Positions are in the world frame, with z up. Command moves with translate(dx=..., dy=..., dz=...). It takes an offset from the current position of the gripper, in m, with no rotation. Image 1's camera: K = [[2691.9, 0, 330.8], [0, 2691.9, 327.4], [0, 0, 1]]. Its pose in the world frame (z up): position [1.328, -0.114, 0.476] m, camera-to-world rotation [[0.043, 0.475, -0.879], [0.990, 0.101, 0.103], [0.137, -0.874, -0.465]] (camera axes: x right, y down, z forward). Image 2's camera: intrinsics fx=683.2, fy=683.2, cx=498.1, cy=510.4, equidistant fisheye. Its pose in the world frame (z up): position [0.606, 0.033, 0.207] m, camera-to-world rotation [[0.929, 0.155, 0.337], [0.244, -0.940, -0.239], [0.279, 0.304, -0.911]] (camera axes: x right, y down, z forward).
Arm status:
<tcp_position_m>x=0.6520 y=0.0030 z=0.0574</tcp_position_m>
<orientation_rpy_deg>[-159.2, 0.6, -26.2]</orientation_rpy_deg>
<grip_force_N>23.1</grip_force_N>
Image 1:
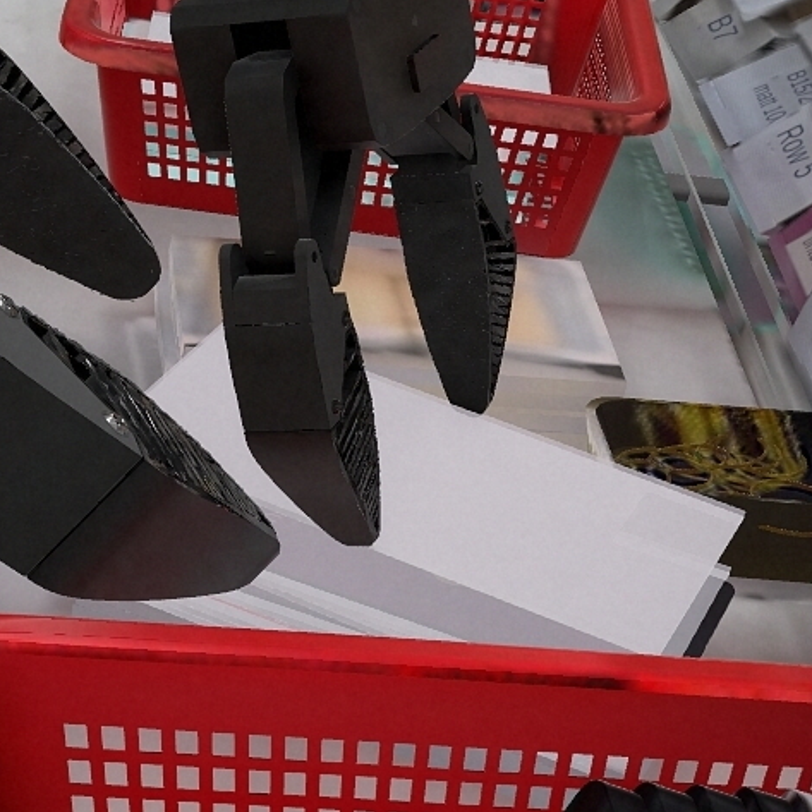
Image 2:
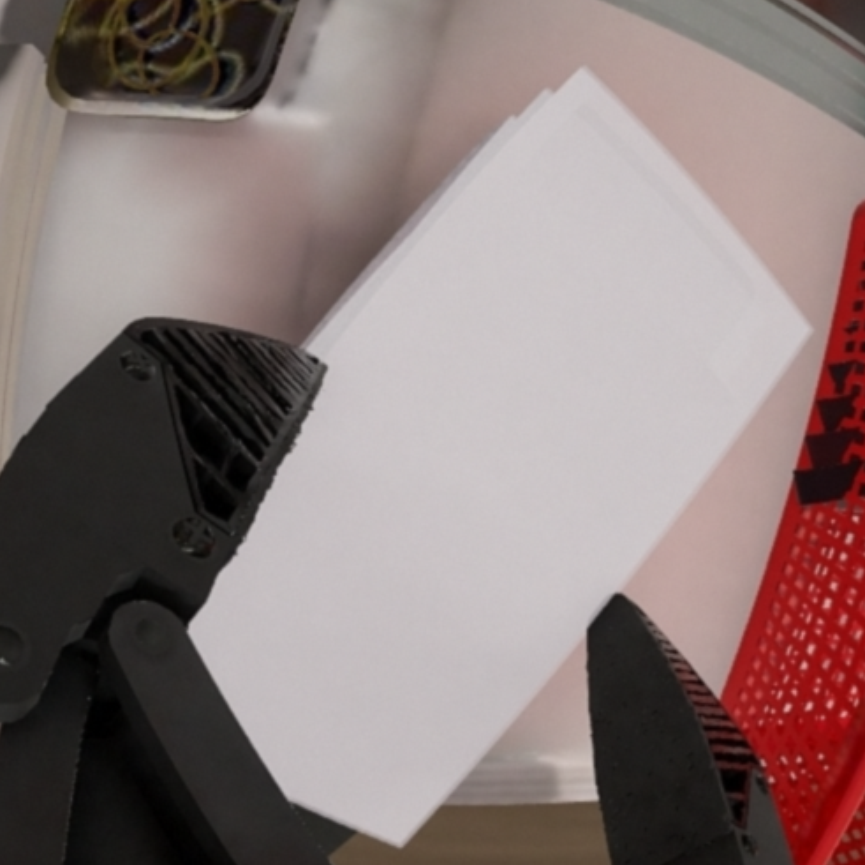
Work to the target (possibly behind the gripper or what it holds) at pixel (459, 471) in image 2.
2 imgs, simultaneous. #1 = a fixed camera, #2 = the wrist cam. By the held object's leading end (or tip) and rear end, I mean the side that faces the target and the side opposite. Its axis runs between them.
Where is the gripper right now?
x=0.6520 y=0.0030 z=0.0574

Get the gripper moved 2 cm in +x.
translate(dx=0.0200, dy=0.0000, dz=0.0000)

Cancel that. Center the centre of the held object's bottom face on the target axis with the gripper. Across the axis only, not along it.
translate(dx=0.0009, dy=0.0002, dz=0.0000)

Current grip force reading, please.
23.1 N
